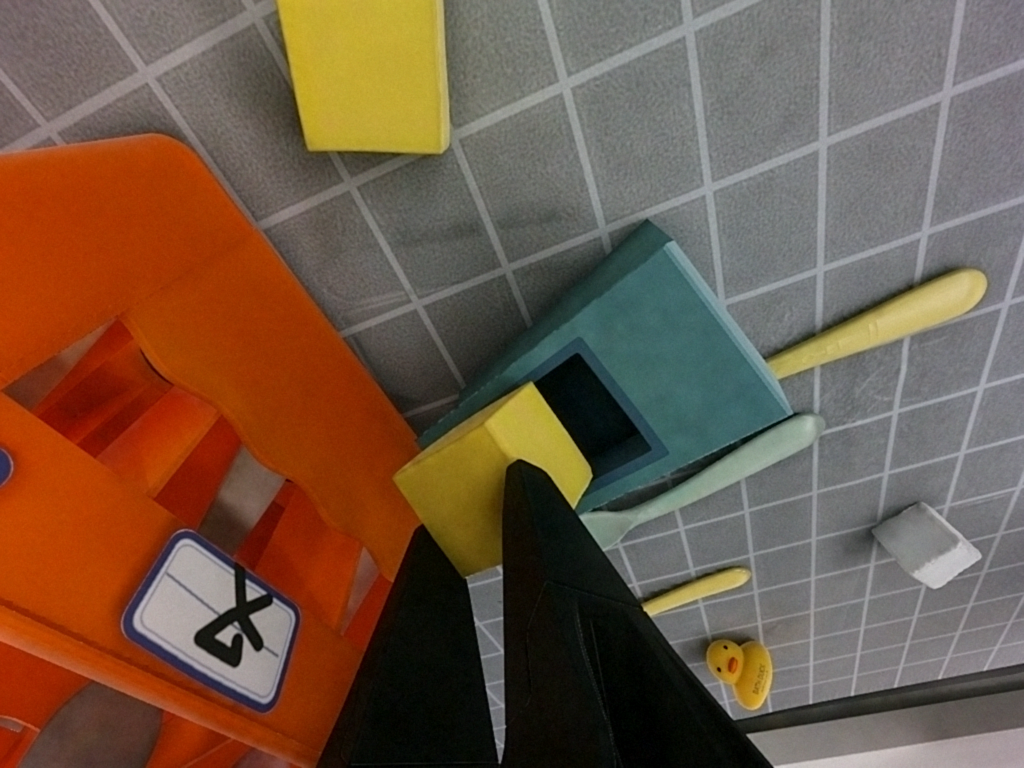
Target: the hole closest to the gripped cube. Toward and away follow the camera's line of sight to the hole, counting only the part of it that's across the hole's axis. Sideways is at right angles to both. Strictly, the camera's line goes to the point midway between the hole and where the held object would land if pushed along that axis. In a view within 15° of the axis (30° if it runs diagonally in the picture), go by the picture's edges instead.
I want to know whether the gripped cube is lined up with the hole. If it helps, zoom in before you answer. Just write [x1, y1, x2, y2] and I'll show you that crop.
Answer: [330, 220, 700, 590]
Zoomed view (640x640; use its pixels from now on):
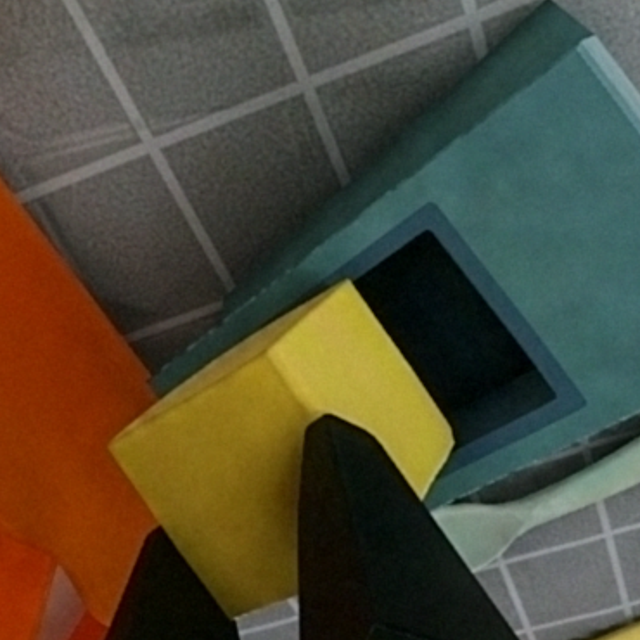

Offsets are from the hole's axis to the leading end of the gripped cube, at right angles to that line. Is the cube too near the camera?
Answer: No

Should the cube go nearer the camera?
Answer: Yes
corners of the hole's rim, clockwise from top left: (282, 332), (429, 225), (559, 397), (396, 481)

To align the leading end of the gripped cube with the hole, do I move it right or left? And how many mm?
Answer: 8.2 mm right

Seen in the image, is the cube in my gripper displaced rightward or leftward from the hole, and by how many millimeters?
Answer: Leftward, 8.2 mm
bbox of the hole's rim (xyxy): [282, 225, 559, 481]
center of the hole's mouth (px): (412, 362)

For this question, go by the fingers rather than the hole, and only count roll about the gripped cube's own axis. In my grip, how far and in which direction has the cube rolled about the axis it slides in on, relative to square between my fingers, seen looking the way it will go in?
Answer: 6° clockwise
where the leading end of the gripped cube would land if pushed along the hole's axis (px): (336, 386)
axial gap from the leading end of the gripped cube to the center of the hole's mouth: 4.0 mm

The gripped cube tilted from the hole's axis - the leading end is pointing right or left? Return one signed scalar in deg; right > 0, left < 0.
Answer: -1
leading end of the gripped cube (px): (328, 396)

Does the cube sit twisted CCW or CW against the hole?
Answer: It sits twisted 4° CW.
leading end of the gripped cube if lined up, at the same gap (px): (405, 372)
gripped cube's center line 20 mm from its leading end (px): (285, 452)
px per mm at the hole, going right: 5.7
